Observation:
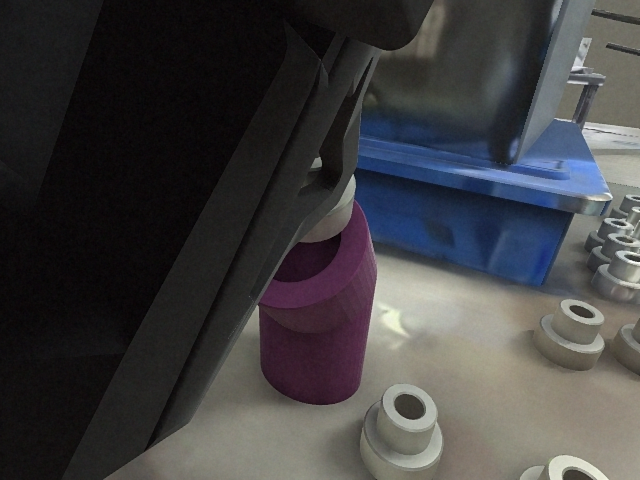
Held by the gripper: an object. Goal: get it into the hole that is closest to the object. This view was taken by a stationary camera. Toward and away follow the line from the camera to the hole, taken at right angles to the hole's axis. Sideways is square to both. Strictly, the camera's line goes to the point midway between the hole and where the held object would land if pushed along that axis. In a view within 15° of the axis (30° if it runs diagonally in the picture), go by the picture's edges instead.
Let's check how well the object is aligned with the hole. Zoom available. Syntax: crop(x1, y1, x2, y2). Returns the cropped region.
crop(220, 140, 410, 330)
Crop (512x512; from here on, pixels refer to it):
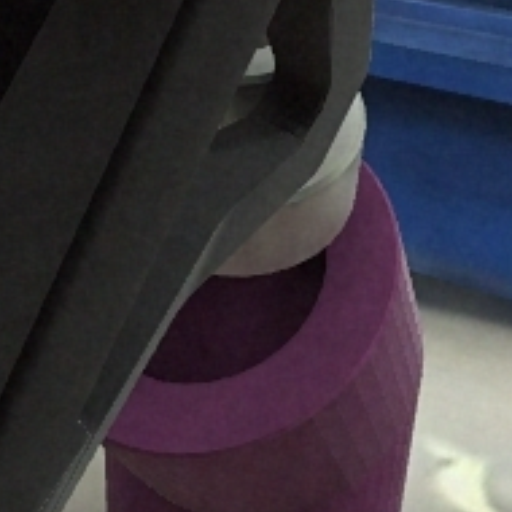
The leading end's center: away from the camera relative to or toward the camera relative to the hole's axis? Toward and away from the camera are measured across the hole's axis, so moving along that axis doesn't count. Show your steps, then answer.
Leading end at x=237, y=180, hole at x=203, y=267
Gap along the axis ≈ 7.1 mm
Pushed straight in, it lands at x=251, y=210
Its miss has a component of 27.6 px away from the camera
Scale that way ≈ 6.41 px/mm
Offset = 27.6 / 6.41 = 4.3 mm
Final answer: Away
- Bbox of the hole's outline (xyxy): [86, 162, 326, 384]
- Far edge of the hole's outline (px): x=159, y=179
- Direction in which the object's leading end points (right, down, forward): [-0.03, 0.59, 0.81]
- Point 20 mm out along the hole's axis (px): x=152, y=181
